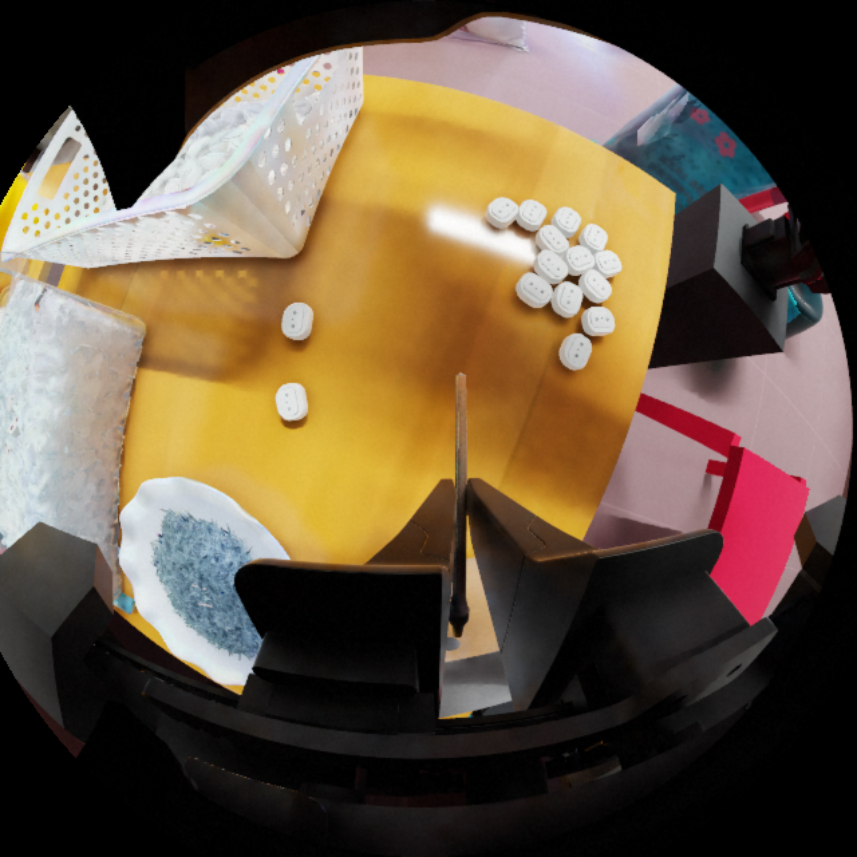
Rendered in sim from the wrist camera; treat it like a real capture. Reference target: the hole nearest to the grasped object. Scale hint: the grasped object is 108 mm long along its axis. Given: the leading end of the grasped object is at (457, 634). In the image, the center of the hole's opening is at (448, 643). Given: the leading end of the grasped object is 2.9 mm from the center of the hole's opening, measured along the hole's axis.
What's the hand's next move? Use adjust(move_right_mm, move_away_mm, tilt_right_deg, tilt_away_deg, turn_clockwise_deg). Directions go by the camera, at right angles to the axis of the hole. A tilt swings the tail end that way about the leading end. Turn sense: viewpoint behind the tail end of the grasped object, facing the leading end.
adjust(-3.5, -3.2, 1, 8, 0)
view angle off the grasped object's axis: 43°
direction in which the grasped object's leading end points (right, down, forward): [0.02, 0.98, 0.21]
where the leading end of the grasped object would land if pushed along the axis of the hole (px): (457, 639)
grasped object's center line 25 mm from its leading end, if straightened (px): (459, 587)
